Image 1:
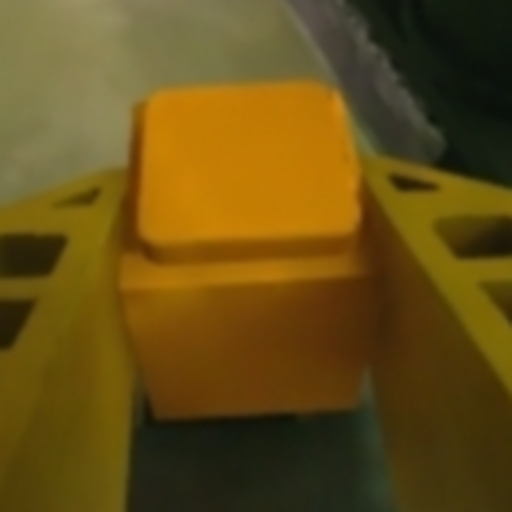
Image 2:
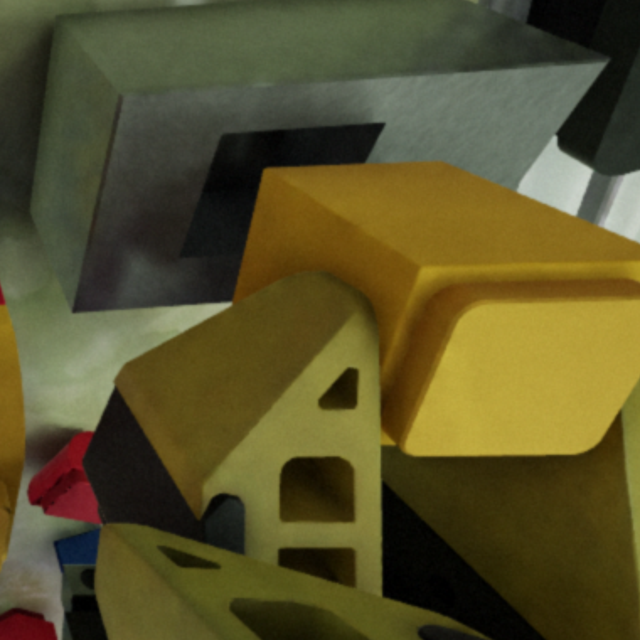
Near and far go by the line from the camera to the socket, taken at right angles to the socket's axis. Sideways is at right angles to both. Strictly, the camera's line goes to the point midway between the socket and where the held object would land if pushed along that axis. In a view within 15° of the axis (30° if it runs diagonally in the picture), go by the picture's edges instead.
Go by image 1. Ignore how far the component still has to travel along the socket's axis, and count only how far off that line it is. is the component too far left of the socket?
no
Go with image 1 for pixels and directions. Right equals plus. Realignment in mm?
-4.1 mm
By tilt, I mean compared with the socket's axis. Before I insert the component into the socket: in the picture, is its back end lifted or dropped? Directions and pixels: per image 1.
Lifted
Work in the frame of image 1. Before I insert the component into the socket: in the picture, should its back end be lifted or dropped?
Dropped
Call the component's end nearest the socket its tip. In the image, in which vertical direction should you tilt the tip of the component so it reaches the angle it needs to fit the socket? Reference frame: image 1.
Up
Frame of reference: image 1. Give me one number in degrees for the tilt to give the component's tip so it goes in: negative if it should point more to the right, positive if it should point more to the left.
+4°
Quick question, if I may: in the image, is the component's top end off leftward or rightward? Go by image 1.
It is off 4° leftward.
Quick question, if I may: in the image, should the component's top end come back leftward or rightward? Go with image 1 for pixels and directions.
It should come back 4° rightward.
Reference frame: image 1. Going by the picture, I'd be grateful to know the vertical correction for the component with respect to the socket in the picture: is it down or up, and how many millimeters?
Up, 1.7 mm
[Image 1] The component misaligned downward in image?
Yes
